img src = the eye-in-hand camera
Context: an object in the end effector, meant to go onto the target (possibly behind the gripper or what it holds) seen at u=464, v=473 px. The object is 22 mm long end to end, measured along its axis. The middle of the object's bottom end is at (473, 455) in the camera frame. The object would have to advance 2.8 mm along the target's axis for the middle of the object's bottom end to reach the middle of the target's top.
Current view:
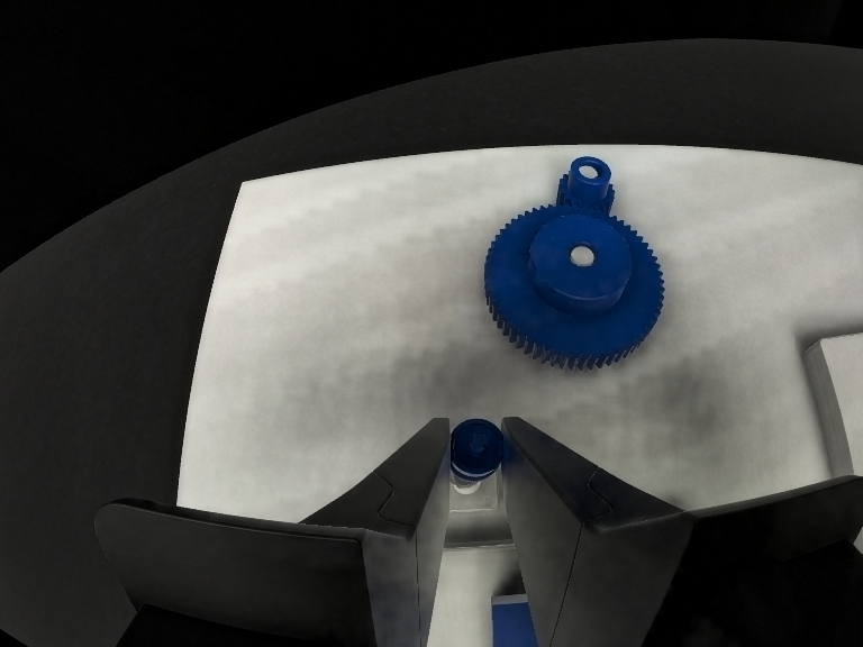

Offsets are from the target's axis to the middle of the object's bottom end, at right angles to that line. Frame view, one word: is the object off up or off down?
up
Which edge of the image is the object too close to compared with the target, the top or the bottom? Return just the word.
top
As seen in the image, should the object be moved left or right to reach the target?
Left
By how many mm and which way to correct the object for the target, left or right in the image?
2.4 mm left
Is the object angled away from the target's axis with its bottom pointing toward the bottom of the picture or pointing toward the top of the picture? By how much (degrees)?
2 degrees up
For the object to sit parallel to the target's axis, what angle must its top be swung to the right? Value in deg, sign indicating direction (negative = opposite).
-5
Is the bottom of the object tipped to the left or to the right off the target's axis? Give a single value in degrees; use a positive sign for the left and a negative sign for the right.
5
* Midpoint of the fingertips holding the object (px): (470, 438)
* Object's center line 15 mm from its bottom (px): (477, 445)
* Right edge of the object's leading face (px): (500, 454)
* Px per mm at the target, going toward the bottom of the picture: 3.7
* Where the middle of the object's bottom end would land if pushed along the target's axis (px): (473, 457)
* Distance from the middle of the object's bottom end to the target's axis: 4.9 mm
